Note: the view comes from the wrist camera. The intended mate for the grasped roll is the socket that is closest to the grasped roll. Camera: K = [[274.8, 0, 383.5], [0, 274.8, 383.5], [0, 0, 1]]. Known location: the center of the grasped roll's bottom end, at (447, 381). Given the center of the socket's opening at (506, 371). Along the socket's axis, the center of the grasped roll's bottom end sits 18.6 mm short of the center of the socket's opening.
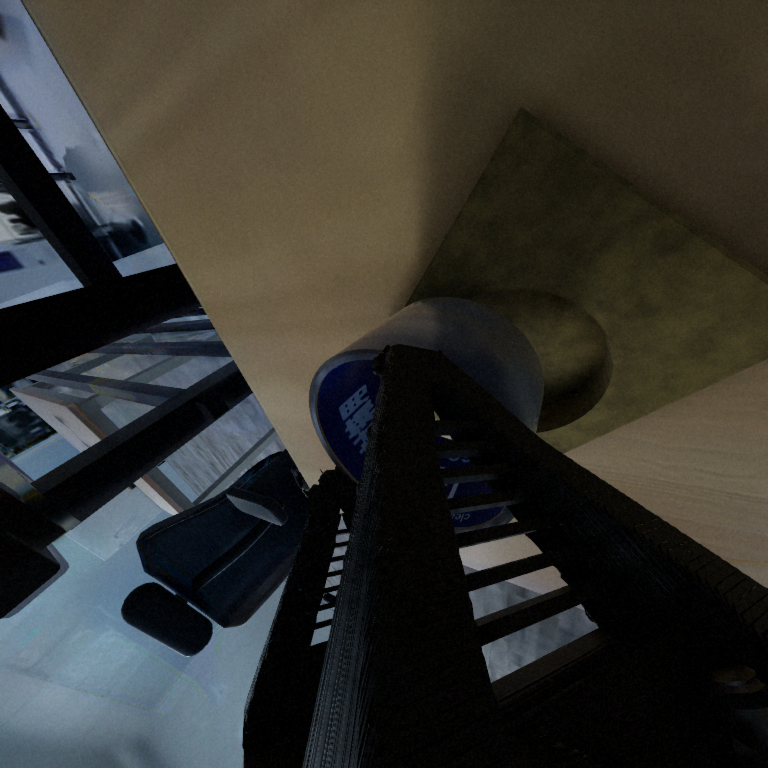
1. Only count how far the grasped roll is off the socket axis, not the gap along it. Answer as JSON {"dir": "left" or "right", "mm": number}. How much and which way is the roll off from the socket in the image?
{"dir": "left", "mm": 25}

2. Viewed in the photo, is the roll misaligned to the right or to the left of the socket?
Left

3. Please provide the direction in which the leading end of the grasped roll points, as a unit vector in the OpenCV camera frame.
[0.51, -0.51, 0.70]

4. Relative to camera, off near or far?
Far

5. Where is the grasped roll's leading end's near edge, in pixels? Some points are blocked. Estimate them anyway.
(470, 300)

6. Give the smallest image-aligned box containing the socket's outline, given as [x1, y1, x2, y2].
[426, 288, 613, 433]

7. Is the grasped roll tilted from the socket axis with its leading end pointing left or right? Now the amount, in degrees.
right, 5°

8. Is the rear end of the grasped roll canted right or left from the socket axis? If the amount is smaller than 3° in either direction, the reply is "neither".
left

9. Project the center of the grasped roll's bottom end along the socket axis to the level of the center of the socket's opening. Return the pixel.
(456, 362)

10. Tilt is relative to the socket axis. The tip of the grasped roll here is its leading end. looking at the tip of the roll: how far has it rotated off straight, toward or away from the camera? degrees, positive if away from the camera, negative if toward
+2°

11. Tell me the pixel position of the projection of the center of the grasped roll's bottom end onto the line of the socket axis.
(501, 393)
